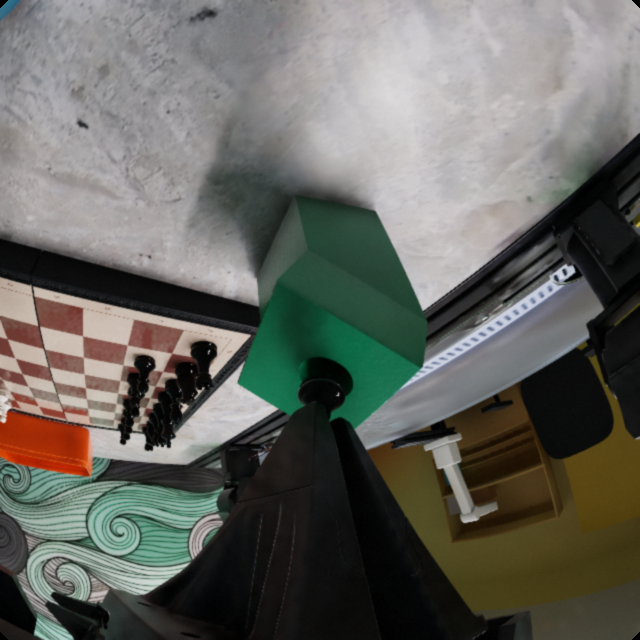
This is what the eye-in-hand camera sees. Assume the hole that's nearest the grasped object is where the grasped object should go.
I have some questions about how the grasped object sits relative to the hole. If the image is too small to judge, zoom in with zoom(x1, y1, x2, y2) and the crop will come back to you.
zoom(270, 310, 370, 410)
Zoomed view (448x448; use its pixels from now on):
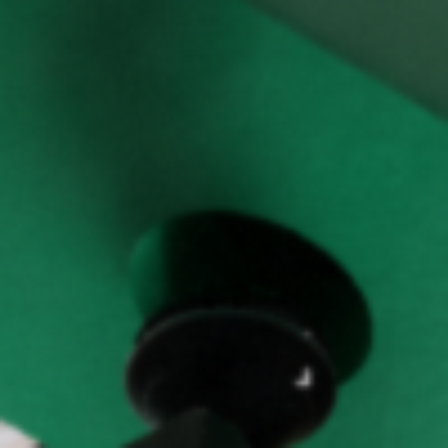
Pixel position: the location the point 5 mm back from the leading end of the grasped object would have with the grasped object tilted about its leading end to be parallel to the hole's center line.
(212, 389)
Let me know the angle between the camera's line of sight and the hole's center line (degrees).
49 degrees
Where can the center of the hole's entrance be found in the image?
(248, 309)
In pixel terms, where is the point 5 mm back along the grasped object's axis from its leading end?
(229, 396)
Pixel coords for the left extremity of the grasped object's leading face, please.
(138, 321)
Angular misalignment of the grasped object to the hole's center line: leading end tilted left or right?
left
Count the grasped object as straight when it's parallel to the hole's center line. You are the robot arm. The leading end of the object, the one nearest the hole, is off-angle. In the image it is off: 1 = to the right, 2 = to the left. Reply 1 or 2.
2
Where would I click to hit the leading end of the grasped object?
(234, 343)
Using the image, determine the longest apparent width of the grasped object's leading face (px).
197 px
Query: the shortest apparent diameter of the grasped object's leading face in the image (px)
118 px
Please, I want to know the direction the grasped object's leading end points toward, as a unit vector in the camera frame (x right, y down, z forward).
[0.07, -0.65, 0.76]
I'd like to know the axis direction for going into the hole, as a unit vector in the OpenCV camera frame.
[0.33, -0.54, 0.77]
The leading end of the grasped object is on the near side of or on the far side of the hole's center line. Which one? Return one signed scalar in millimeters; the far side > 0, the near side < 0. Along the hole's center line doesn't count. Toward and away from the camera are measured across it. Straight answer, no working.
0.4
